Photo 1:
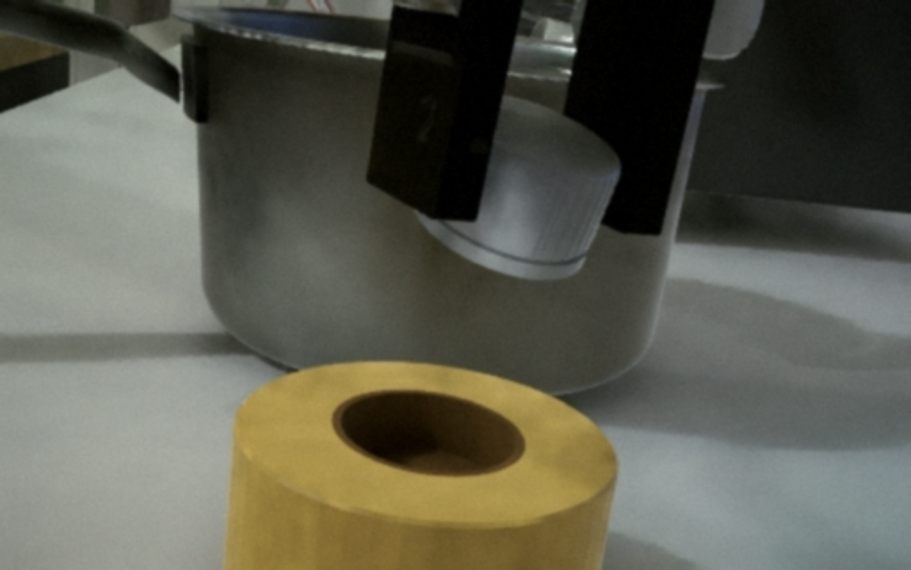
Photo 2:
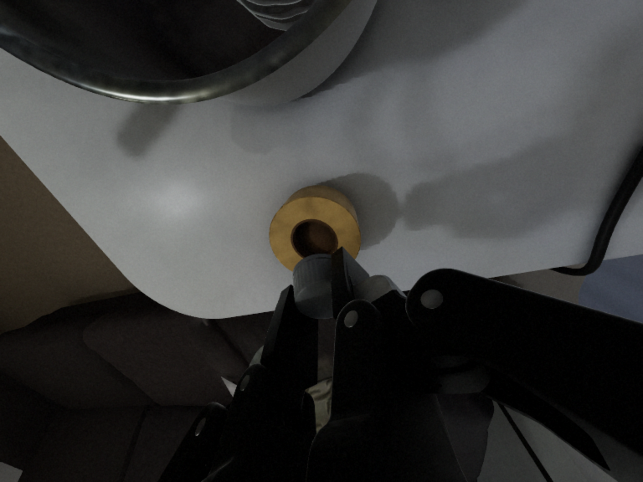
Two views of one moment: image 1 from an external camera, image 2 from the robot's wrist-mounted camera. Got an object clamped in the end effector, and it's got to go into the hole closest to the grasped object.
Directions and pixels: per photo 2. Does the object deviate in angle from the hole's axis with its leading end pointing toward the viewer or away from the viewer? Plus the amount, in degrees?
9° toward
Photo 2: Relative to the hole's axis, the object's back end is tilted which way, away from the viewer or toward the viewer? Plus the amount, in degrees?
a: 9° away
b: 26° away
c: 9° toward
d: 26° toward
a
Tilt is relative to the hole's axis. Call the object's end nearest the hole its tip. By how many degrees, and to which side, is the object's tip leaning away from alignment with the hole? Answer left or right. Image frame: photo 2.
15 degrees, left
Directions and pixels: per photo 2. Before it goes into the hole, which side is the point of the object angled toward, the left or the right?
It's angled toward the left.
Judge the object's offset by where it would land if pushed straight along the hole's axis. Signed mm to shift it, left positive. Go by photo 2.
6.8 mm
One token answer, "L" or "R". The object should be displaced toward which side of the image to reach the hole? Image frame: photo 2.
L
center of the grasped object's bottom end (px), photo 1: [498, 226]
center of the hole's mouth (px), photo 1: [428, 429]
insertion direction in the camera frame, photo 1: [-0.12, 0.95, 0.27]
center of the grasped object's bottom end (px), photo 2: [320, 274]
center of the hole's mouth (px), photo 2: [314, 241]
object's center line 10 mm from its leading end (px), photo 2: [323, 290]
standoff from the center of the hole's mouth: 35.2 mm
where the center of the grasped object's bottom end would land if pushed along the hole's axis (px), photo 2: [324, 242]
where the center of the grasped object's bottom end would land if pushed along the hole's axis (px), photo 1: [469, 437]
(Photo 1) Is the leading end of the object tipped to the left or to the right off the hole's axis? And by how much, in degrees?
11° left
